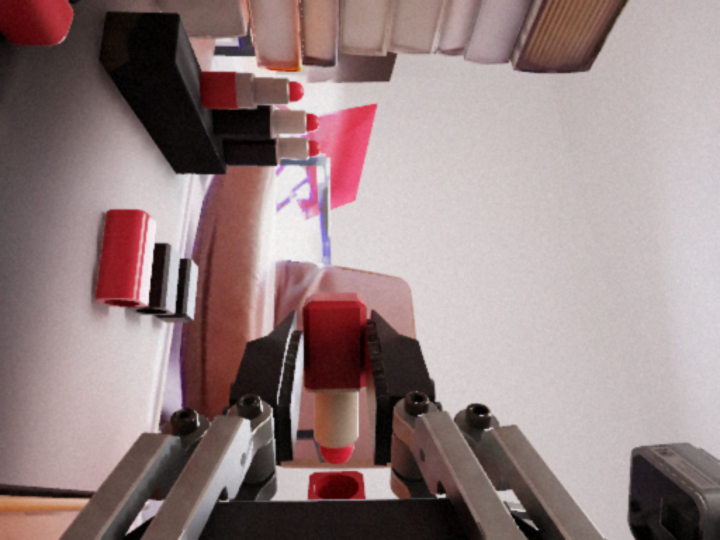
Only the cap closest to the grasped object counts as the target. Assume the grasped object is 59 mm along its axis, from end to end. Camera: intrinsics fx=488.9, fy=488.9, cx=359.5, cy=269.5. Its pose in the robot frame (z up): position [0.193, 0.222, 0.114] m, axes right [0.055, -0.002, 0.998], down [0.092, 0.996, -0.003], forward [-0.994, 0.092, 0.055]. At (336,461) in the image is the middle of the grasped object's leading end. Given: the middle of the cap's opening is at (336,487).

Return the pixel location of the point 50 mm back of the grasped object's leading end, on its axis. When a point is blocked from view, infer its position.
(335,323)
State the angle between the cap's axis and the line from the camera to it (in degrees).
57.1 degrees
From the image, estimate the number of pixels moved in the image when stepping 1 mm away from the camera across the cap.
1.6
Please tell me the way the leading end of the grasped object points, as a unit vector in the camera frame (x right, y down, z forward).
[0.00, 0.99, 0.13]
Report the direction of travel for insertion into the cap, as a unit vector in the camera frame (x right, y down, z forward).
[0.00, 0.99, 0.16]
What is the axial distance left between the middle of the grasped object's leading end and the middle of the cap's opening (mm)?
13 mm
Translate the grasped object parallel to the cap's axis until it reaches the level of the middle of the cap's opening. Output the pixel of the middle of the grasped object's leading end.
(336,494)
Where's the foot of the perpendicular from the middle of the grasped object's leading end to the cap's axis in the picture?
(336,455)
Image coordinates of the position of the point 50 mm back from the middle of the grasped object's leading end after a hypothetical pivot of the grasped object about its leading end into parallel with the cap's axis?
(336,324)
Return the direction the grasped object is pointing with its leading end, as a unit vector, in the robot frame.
[-0.03, 1.00, 0.01]
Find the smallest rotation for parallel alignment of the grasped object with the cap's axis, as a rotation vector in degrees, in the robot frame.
[0, 0, 2]
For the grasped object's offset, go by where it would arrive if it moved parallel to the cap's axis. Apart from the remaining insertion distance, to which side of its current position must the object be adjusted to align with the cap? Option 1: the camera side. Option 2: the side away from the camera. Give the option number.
2
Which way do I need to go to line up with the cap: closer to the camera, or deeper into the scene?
Deeper into the scene.
